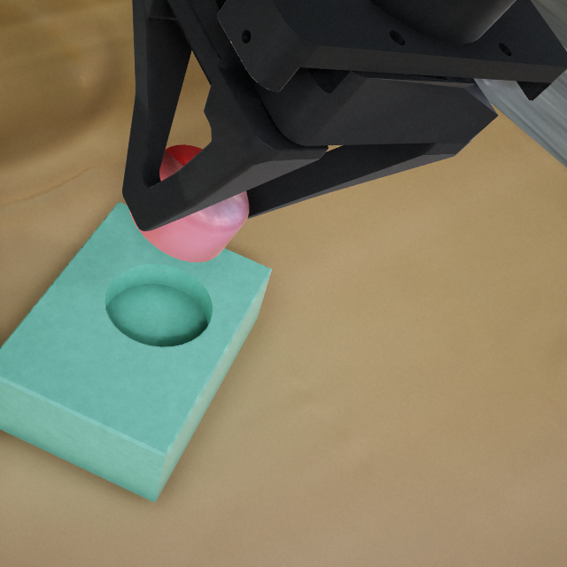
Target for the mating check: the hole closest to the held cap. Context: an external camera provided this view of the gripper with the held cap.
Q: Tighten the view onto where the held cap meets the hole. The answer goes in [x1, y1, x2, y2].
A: [0, 150, 290, 440]
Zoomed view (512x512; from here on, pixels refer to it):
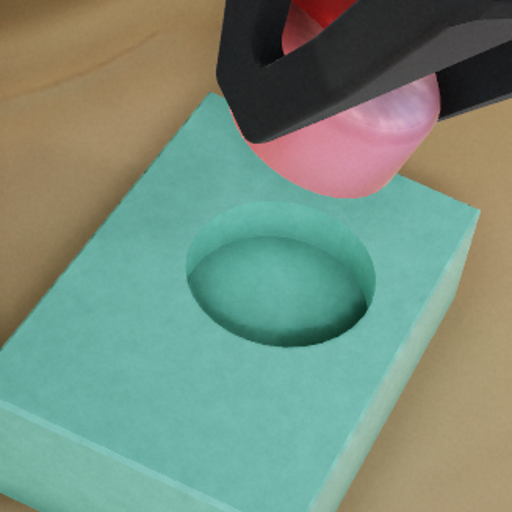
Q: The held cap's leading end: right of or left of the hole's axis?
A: Right
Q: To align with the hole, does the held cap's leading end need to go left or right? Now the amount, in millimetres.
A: 1.4 mm left
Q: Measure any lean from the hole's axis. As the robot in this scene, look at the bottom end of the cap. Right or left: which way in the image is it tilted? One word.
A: left
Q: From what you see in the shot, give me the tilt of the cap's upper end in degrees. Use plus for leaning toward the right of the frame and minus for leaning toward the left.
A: 20°
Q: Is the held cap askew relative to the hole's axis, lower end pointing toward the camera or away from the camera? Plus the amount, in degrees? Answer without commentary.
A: 1° toward
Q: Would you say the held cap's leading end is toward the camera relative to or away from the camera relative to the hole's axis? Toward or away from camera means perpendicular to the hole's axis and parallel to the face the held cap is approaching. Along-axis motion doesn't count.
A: Away
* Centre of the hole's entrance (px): (281, 271)
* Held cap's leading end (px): (315, 121)
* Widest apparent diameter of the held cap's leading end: 192 px
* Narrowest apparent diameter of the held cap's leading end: 121 px
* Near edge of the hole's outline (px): (268, 347)
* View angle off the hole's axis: 39°
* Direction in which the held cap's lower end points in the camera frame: [-0.52, 0.56, 0.64]
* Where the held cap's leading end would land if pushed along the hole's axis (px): (296, 228)
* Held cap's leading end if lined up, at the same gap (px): (299, 165)
